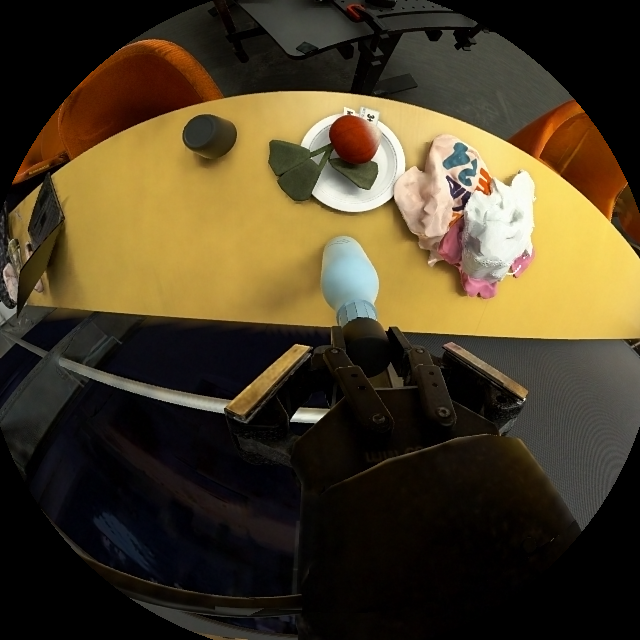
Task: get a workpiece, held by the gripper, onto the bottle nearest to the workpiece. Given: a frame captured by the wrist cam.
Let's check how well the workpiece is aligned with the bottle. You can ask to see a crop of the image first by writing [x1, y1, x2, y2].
[310, 280, 410, 380]
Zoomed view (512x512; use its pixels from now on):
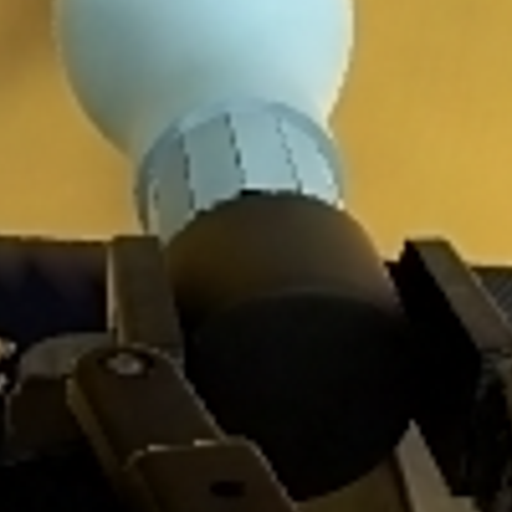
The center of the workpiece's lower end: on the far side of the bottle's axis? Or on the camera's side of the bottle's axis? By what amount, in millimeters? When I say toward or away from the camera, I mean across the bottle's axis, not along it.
far side, 1.8 mm
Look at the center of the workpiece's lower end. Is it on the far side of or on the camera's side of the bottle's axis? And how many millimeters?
far side, 1.8 mm
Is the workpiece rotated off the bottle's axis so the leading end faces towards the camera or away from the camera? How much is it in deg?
away, 4°
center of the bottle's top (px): (259, 278)
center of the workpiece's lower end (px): (265, 301)
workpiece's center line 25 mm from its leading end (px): (292, 397)
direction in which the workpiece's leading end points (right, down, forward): [0.01, -0.45, 0.89]
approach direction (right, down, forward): [0.02, -0.52, 0.86]
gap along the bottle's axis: 3.7 mm
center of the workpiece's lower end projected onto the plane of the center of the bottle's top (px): (262, 287)
